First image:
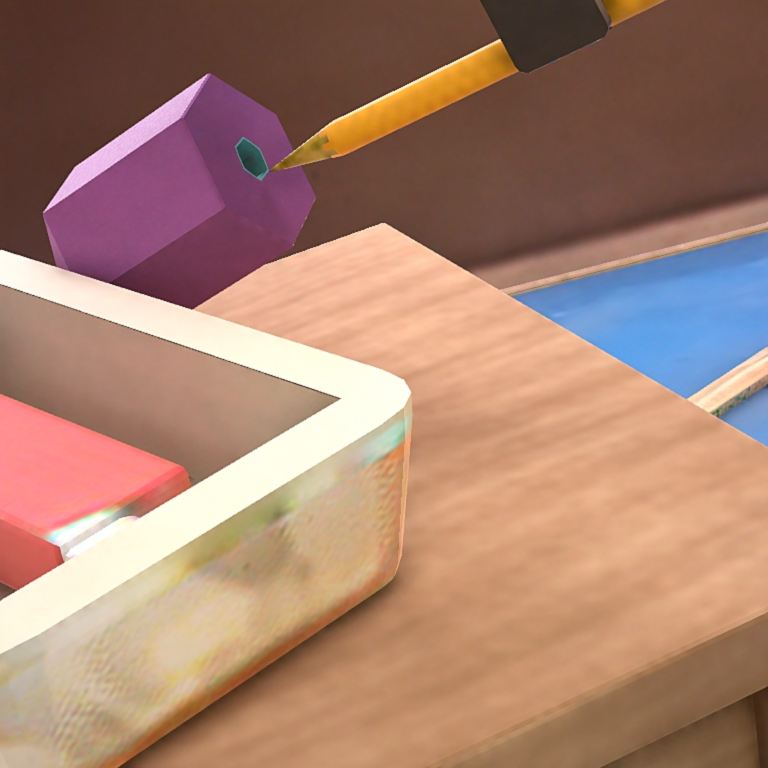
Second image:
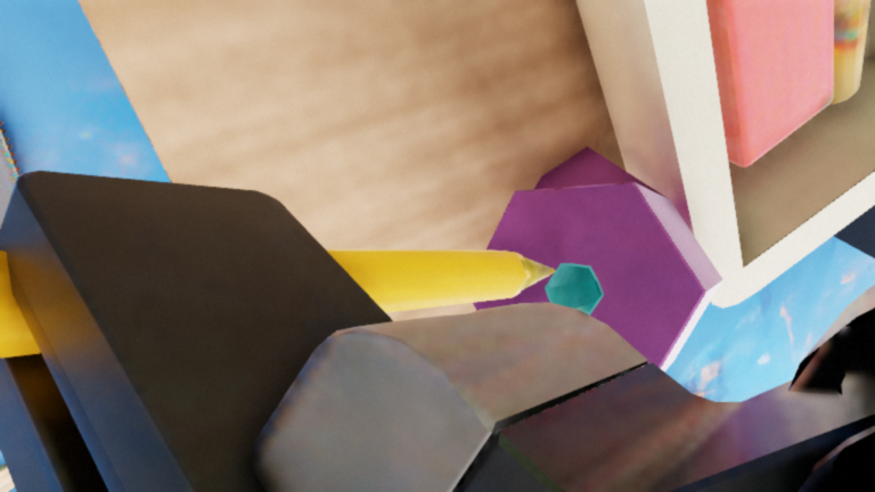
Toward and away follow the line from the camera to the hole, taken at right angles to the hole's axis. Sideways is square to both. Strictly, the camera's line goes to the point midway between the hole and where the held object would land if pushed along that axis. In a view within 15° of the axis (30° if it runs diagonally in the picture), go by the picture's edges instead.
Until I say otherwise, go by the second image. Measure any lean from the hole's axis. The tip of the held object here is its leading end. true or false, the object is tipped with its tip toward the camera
true

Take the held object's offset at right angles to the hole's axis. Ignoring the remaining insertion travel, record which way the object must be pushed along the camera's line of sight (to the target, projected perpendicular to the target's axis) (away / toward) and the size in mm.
Toward, 2 mm

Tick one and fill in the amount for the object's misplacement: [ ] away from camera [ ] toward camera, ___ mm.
Away from camera, 2 mm

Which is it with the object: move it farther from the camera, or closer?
Move it closer to the camera, 2 mm.

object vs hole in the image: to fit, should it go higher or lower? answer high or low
low

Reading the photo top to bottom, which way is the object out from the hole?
Toward the top

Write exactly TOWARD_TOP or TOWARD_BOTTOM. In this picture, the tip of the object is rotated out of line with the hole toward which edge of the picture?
TOWARD_BOTTOM

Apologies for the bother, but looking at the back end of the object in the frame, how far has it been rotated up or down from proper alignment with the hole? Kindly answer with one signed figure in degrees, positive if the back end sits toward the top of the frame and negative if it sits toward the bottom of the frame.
+2°

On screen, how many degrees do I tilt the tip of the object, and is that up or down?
2°, up
